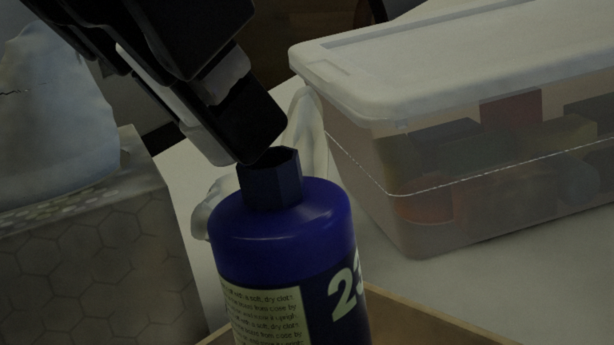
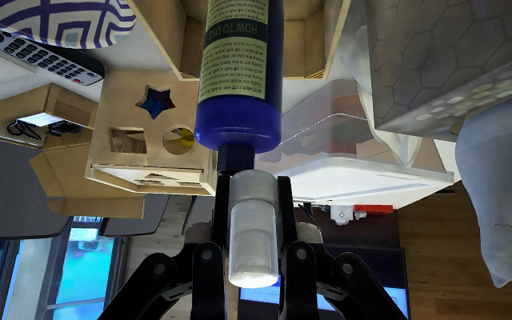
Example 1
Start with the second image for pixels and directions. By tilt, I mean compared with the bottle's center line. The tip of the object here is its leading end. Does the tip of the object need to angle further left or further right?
Further right
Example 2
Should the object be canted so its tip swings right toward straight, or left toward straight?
Right
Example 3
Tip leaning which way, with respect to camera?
Away from the camera.
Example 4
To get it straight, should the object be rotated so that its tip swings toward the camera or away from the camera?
Toward the camera
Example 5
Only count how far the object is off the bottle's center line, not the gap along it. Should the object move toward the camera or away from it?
away
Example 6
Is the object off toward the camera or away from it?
toward
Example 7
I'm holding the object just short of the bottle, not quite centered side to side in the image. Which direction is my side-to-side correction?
Leftward.
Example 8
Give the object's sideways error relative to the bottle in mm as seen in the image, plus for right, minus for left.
+10.0 mm
